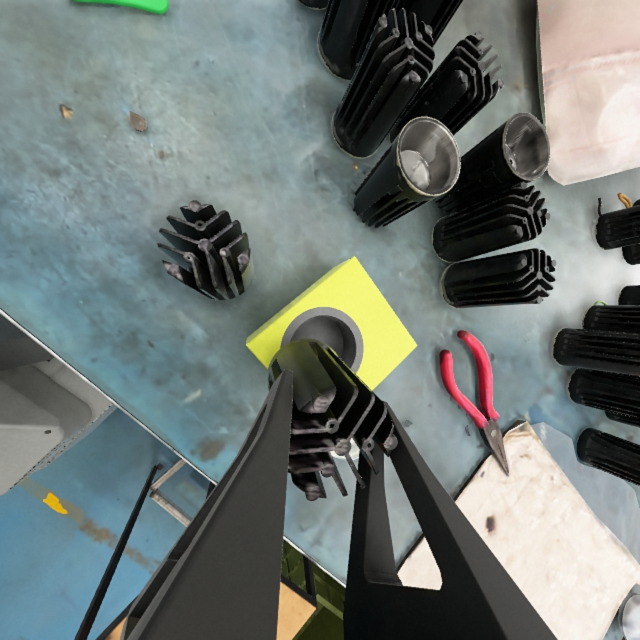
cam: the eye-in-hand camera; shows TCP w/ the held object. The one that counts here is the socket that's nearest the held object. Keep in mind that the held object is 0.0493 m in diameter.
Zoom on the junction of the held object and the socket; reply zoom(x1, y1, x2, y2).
zoom(190, 290, 420, 520)
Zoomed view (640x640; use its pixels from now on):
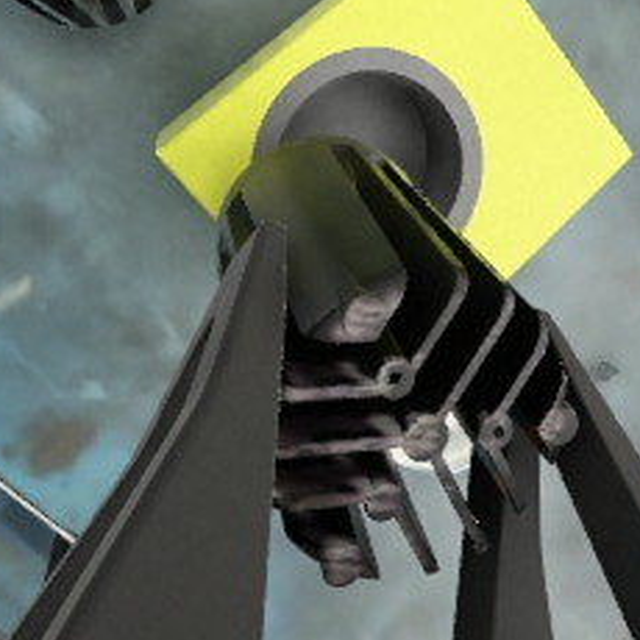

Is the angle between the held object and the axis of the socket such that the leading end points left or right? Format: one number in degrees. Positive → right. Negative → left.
2

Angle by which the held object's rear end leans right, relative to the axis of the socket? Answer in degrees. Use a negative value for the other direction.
-2

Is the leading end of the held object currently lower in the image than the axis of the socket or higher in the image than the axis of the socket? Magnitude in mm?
14.2 mm lower

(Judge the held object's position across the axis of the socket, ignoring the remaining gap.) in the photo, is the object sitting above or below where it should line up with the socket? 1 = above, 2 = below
2

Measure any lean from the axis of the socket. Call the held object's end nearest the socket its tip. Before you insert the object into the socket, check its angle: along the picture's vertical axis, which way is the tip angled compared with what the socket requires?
Up
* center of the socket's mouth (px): (373, 168)
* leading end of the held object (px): (320, 236)
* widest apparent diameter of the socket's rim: 197 px
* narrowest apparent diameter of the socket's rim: 184 px
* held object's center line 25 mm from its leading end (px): (342, 279)
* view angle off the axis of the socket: 19°
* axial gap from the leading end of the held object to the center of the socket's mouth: 8.9 mm
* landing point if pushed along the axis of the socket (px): (312, 227)
